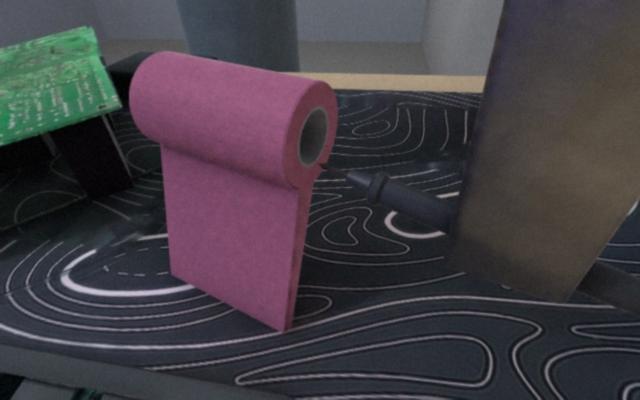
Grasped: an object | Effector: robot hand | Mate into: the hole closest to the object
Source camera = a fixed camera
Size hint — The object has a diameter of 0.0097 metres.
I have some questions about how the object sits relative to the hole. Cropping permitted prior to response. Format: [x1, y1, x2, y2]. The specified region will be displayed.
[290, 60, 460, 230]
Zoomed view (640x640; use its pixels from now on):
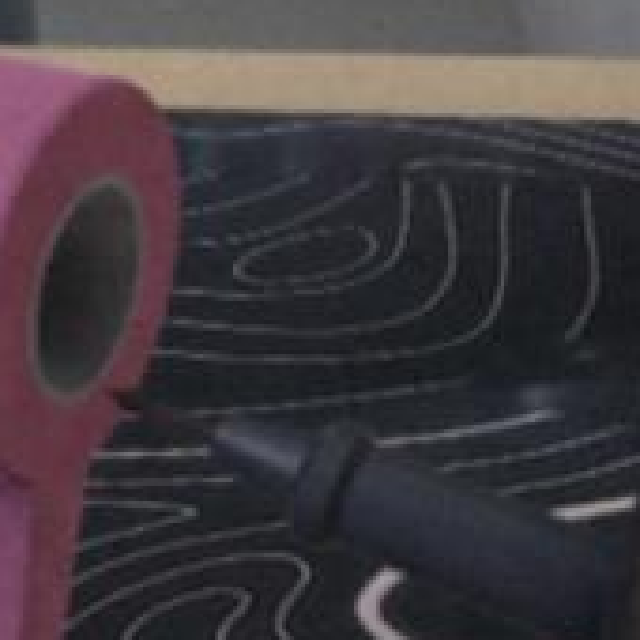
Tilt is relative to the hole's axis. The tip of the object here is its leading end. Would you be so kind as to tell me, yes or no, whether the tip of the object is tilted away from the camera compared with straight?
No
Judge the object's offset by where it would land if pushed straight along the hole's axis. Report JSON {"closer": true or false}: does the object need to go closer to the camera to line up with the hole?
{"closer": true}
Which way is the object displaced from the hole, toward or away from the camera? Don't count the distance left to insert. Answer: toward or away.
away
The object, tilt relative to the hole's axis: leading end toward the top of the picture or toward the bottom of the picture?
Up
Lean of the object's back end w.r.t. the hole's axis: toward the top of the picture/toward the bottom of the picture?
Down
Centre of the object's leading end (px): (106, 390)
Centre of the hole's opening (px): (90, 291)
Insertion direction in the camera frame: [-0.88, -0.30, 0.38]
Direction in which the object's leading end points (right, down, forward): [-0.87, -0.39, 0.30]
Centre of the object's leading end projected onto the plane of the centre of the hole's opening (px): (91, 385)
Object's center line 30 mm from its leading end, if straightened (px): (487, 502)
